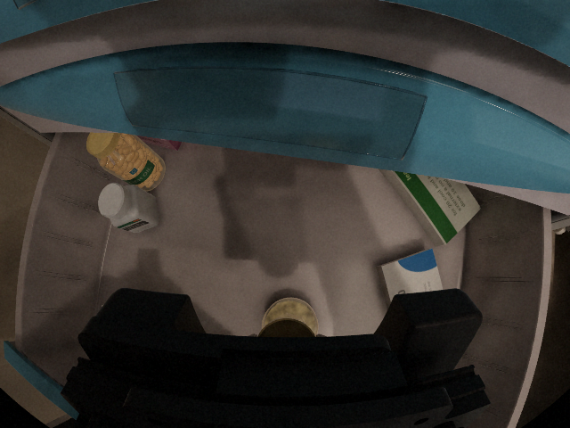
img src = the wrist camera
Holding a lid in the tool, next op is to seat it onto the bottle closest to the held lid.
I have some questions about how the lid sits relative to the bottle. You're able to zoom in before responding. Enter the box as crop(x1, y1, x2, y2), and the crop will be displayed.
crop(230, 280, 330, 380)
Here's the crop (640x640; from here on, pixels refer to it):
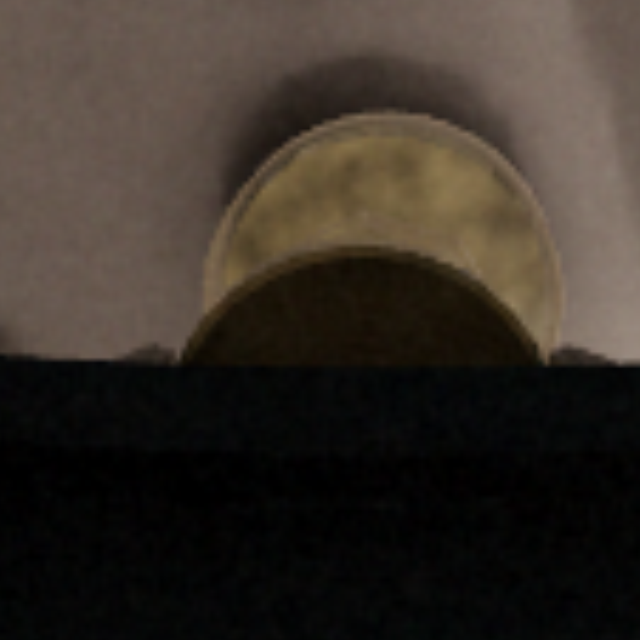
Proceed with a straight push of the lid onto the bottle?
Not yet. Tilt the lid's back end 4 degrees to the left and 5 degrees toward the bottom of the picture, pivoting on its leading end. Then guide it straight on.
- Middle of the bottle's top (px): [375, 344]
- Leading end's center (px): [359, 420]
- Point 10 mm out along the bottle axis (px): [371, 364]
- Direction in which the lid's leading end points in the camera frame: [-0.01, 0.29, 0.96]
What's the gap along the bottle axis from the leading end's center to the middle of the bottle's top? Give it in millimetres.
Unclear from nearly end-on: about 18 to 40 mm. A side view would settle it.
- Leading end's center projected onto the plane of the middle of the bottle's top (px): [374, 341]
